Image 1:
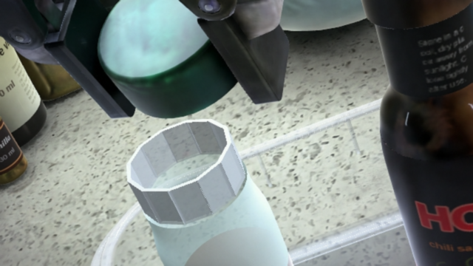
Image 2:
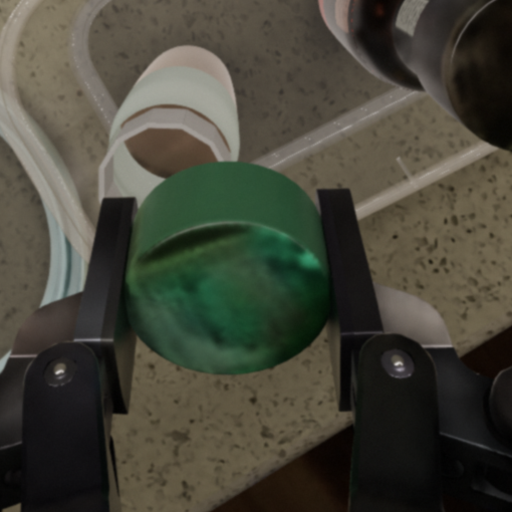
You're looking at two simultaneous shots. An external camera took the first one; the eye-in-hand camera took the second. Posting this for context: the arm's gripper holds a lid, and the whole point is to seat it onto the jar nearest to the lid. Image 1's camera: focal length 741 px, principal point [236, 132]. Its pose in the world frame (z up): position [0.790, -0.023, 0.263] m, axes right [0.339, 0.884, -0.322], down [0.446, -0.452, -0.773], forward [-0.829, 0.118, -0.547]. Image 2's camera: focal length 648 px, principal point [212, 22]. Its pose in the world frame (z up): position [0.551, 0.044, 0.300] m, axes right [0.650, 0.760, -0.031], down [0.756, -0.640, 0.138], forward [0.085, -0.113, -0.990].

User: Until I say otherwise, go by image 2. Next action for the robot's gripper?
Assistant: Swing the lid's rear end 3.3 deg left and 17.8 deg towards the camera, pivoting on its leading end. Move the lid 17 mm left and 4 mm away from the camera. Then guide it straight on.

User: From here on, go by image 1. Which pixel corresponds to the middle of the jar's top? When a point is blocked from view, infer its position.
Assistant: [177, 153]

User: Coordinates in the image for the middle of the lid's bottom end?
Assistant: [189, 59]

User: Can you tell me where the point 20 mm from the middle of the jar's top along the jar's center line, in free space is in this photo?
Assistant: [153, 103]

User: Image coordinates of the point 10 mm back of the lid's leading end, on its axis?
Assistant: [173, 36]

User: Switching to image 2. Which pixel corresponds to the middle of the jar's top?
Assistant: [164, 186]

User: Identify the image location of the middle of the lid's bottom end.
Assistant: [227, 238]

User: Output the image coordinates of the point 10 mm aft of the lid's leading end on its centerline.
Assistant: [227, 274]

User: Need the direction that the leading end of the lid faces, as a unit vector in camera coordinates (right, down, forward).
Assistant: [0.02, -0.44, 0.90]

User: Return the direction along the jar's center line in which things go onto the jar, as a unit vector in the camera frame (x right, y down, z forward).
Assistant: [0.03, -0.14, 0.99]

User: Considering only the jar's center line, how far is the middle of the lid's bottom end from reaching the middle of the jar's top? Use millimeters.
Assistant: 33 mm

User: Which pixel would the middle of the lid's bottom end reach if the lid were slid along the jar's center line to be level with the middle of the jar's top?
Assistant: [228, 180]

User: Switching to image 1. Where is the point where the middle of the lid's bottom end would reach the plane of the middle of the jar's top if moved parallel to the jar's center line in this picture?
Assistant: [227, 146]
